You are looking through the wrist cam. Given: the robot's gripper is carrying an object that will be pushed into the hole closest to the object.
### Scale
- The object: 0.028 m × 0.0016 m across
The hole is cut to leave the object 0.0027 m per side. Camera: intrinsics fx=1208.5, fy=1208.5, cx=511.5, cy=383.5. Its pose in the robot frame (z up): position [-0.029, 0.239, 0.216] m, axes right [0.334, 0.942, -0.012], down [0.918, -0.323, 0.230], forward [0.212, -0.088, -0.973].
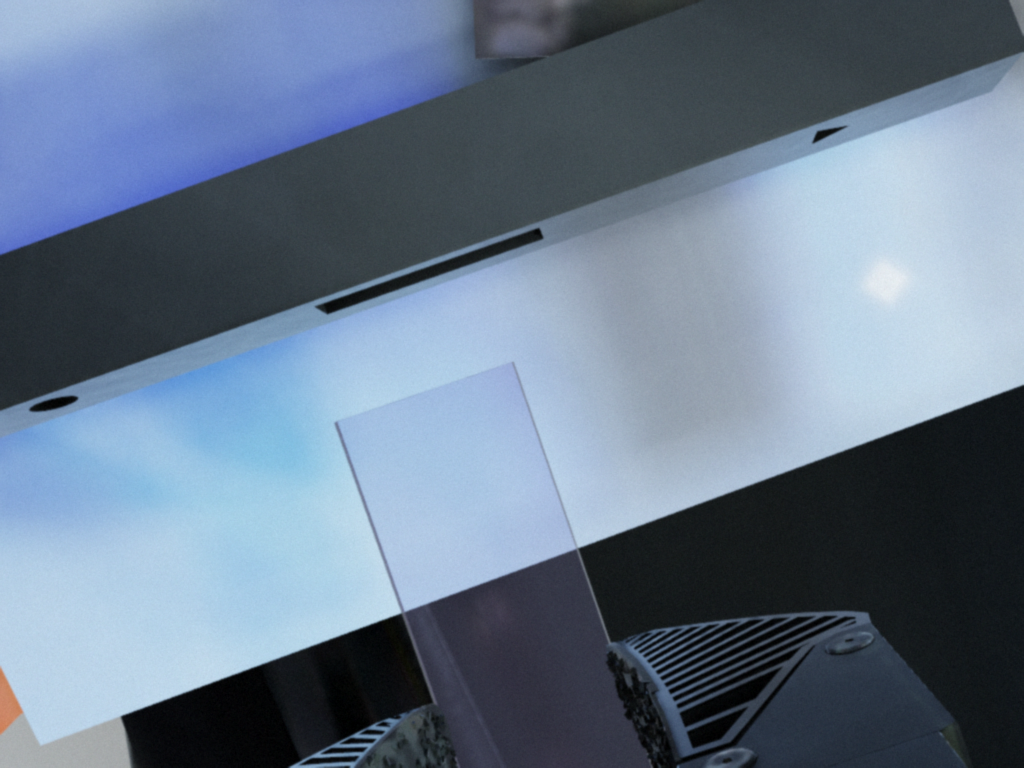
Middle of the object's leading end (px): [423, 392]
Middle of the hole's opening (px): [430, 272]
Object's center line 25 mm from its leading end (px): [479, 553]
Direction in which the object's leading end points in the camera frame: [-0.33, -0.94, -0.06]
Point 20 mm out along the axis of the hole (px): [473, 405]
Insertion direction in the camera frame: [-0.31, -0.94, 0.13]
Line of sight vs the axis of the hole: 76°
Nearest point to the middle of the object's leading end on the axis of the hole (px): [462, 371]
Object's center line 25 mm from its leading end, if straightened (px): [475, 557]
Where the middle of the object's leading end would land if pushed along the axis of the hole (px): [392, 296]

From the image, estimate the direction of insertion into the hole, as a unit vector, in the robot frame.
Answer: [-0.94, 0.00, -0.34]

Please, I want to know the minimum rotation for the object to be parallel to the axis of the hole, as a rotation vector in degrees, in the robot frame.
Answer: [0, -11, 0]

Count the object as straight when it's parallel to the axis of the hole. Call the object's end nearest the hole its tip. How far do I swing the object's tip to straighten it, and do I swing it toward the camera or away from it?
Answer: 11°, away from the camera

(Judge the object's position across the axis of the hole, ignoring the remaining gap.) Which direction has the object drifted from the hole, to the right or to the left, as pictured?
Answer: It has drifted to the left.

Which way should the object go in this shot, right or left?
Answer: It should go right.

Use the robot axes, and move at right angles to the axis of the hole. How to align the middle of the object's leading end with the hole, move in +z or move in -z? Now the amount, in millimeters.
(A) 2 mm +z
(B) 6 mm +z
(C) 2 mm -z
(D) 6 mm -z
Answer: B

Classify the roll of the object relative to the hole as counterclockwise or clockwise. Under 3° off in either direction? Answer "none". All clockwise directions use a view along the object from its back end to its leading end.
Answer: Counterclockwise

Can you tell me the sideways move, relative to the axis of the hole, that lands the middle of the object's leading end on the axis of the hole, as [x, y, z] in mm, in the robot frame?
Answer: [-2.1, 7.2, 5.7]

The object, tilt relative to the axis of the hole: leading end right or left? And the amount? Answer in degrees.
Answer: 1° left

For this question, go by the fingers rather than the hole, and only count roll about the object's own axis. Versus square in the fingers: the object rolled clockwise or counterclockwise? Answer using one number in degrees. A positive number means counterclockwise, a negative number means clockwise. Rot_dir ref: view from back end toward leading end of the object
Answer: 6

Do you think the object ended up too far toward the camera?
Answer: No

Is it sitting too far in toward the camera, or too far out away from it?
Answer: Too far out away from it

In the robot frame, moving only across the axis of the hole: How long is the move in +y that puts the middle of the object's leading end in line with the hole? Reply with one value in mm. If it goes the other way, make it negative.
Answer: 7
